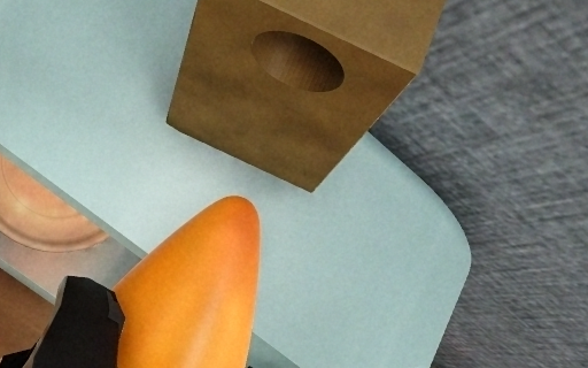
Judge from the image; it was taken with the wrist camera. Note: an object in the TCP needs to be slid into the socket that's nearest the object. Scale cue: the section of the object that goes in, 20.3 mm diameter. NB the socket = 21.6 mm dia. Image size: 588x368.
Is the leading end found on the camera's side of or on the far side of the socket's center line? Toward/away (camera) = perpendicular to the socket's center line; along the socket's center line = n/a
camera's side
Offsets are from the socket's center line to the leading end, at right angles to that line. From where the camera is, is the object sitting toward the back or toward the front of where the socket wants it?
front
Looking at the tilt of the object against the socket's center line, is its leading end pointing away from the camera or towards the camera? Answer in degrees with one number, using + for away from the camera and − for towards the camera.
0
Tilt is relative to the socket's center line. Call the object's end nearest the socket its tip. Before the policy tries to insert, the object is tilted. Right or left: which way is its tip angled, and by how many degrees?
Right, 4 degrees
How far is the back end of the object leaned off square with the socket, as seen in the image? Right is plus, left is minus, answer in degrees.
-4°
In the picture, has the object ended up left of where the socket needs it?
No
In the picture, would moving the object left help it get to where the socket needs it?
Yes
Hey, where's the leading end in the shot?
[245, 199]
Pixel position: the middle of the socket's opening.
[296, 62]
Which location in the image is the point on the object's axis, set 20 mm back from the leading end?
[197, 288]
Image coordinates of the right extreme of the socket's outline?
[342, 82]
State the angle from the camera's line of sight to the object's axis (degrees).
70
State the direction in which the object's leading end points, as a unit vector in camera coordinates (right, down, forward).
[0.44, -0.80, 0.41]
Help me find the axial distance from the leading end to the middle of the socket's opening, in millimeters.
35
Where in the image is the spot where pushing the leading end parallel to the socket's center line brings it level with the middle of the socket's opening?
[306, 59]
